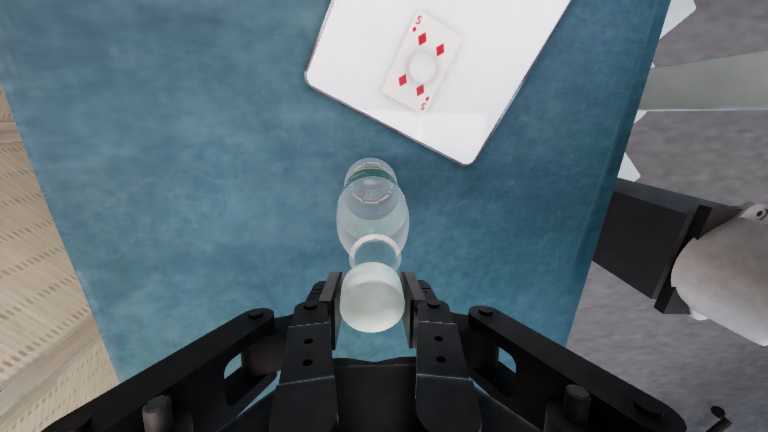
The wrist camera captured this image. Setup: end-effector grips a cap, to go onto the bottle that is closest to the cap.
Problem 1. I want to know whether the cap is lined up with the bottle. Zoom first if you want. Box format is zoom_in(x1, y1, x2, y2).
zoom_in(320, 250, 430, 360)
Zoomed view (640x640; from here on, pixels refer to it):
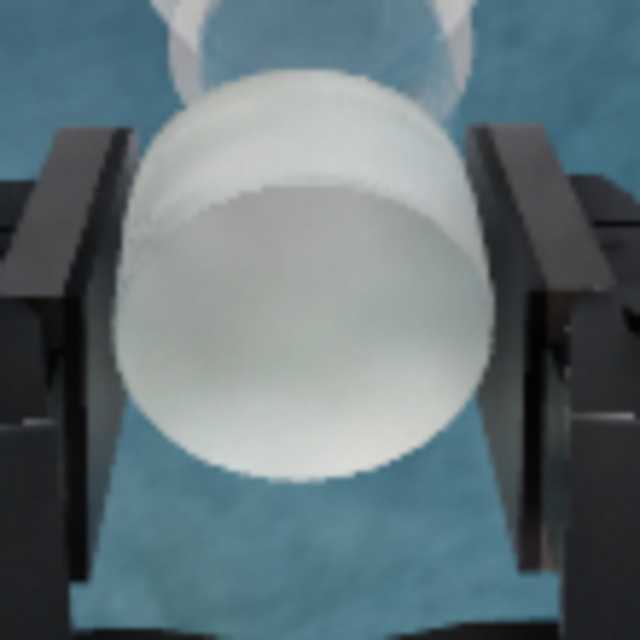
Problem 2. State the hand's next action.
Tilt the cap's back end 4.2° closer to the camera, pivoting on its leading end. Move the cap 3 mm right and 4 mm closer to the camera. Then guide it straight on.
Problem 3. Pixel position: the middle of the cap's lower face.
(301, 212)
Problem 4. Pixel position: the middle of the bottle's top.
(326, 136)
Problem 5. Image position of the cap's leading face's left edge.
(130, 220)
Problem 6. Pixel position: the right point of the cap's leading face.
(470, 203)
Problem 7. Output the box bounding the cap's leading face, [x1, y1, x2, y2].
[130, 68, 469, 344]
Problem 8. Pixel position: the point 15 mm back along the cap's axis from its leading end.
(304, 327)
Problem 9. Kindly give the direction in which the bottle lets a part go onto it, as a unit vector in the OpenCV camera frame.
[-0.05, -0.34, 0.94]
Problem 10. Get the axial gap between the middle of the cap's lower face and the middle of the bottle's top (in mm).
7 mm
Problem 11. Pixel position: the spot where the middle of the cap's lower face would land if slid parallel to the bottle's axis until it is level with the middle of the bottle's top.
(300, 171)
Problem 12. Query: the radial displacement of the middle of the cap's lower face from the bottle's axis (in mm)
4 mm
